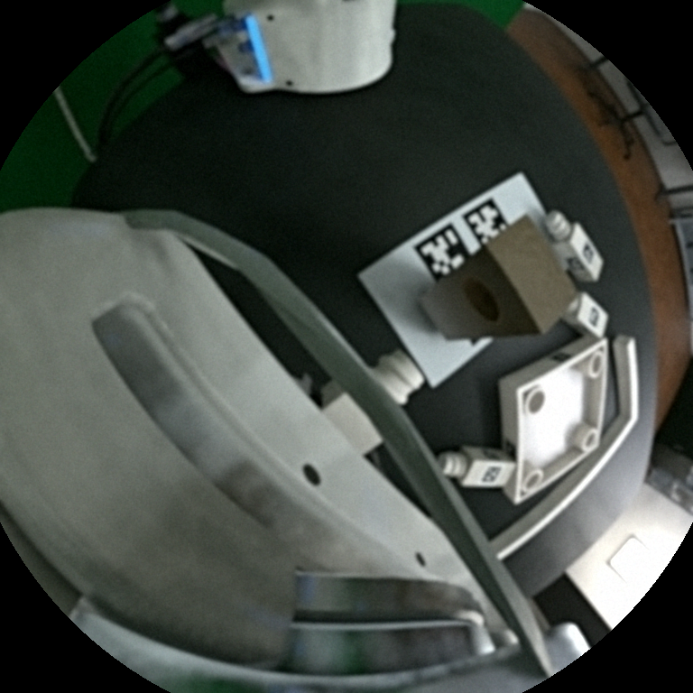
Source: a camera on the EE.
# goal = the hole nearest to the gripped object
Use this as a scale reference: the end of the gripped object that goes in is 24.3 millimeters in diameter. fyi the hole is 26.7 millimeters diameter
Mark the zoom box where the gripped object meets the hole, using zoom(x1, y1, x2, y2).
zoom(280, 240, 560, 520)
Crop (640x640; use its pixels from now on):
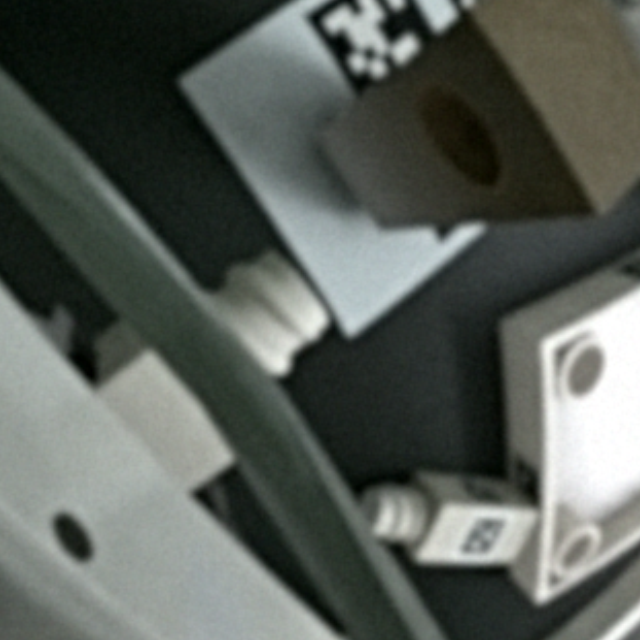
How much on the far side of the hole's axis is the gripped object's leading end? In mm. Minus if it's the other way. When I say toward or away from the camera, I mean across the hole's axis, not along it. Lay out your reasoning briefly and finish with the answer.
Leading end at [298, 286], hole at [459, 137]
Gap along the axis ≈ 47.7 mm
Pushed straight in, it lands at [459, 160]
Its miss has a component of 13.4 px farther from the camera
Scale that way ≈ 1.91 px/mm
Offset = 13.4 / 1.91 = 7.0 mm
Final answer: 7.0
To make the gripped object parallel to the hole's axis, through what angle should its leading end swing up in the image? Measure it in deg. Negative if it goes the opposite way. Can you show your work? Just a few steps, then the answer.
Leading end at [298, 286]
30 mm back along its center line: [189, 373]
If it were straight, that would be at [185, 368]
The difference has a component of 6.8 px down in the image
At about 4.64 px/mm, that's 6.8 / 4.64 = 1.5 mm
Its tail end leans asin(1.5 / 30) = 3° that way, so its leading end points up in the image
Final answer: -3
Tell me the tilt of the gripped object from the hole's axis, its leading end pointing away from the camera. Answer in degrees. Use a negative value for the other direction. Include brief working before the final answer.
If it were straight, the gripped object would be seen about 83° from end-on
It's seen about 82° from end-on
Its tail end leans 83 - 82 = 1° closer to the camera, so its leading end points farther from the camera
Final answer: 1
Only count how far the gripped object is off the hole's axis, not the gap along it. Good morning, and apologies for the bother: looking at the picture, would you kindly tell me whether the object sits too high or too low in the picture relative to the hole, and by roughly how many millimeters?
Too low, by 4.0 mm
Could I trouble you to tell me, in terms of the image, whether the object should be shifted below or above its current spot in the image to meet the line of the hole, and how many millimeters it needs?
Above, 4.0 mm
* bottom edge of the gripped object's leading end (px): [327, 321]
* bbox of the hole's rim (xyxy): [418, 85, 502, 188]
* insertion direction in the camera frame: [0.81, -0.59, -0.04]
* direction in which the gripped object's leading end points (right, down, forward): [0.78, -0.62, -0.01]
